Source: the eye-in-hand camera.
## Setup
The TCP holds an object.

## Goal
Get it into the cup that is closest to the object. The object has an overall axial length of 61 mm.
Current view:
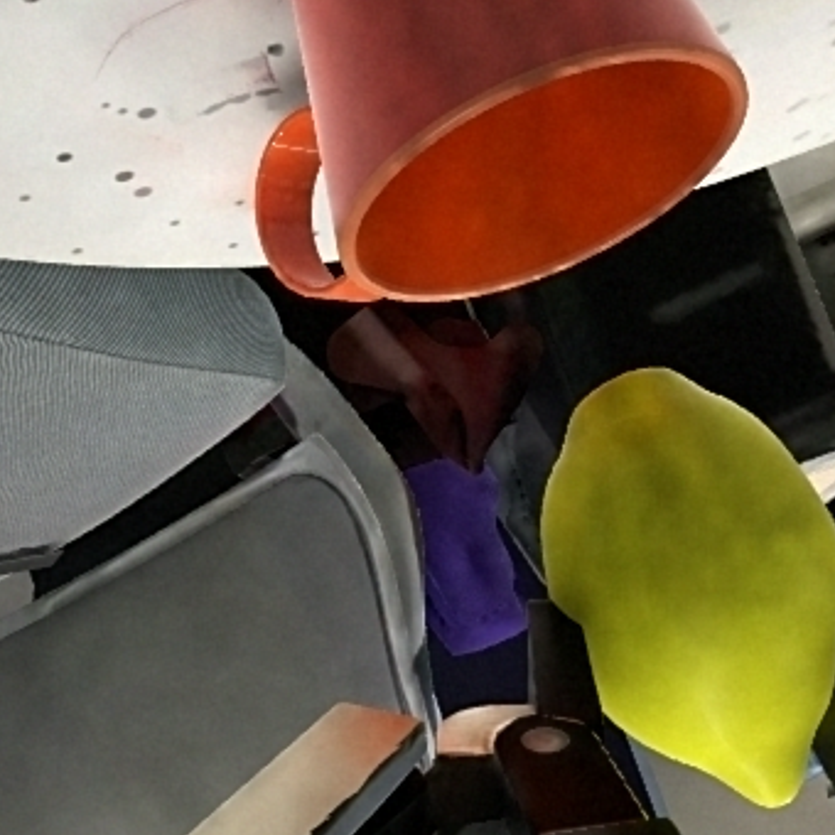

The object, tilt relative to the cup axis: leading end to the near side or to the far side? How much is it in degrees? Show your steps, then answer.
If it were straight, the object would be seen about 75° from end-on
It's seen about 79° from end-on
Its back end leans 79 - 75 = 4° to the far side, so its leading end points to the near side
So: 4° to the near side
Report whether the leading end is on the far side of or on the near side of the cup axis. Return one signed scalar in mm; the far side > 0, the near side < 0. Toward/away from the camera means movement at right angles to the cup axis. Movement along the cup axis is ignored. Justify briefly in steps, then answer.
Leading end at (619, 378), cup at (545, 194)
Gap along the axis ≈ 26.3 mm
Pushed straight in, it lands at (551, 204)
Its miss has a component of 11.9 px to the far side
Scale that way ≈ 3.07 px/mm
Offset = 11.9 / 3.07 = 3.9 mm
So: 3.9
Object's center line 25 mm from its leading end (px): (683, 551)
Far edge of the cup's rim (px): (571, 262)
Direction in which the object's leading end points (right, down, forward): [-0.34, -0.94, 0.04]
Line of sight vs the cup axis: 66°
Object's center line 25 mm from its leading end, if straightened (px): (686, 549)
